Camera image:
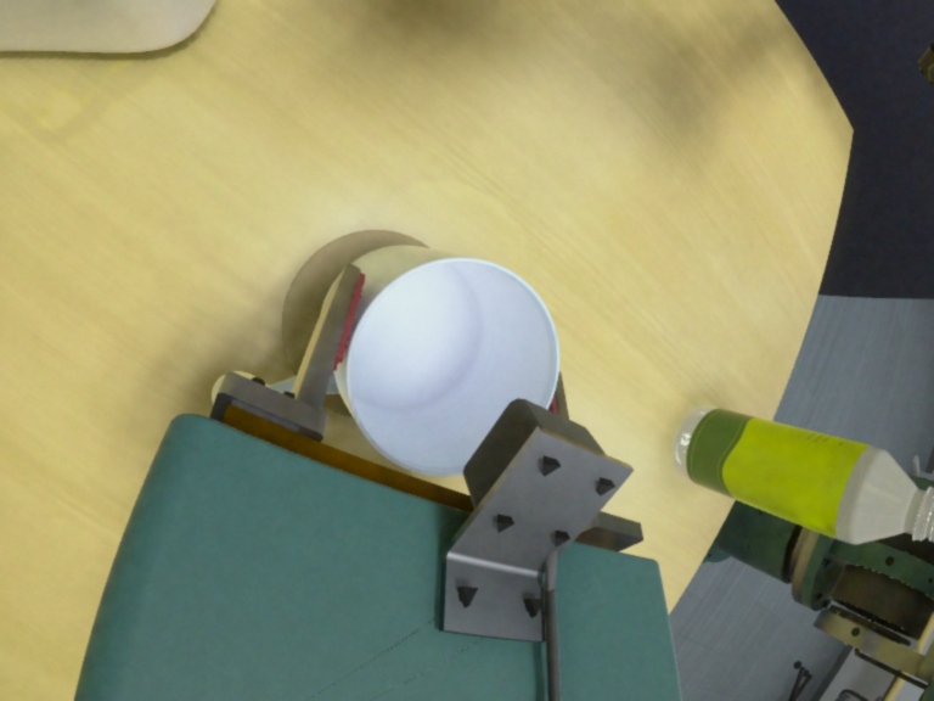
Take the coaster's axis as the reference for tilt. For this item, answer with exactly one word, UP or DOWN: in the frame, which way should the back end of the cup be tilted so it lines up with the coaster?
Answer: UP

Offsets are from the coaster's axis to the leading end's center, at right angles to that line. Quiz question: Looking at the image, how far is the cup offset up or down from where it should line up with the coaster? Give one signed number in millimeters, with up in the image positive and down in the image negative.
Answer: -1.7 mm

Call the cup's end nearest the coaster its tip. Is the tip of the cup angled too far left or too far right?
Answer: Too far right

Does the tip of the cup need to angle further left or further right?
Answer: Further left

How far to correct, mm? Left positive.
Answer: 11.2 mm

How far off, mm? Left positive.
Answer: -11.2 mm

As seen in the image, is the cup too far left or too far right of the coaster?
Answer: Too far right
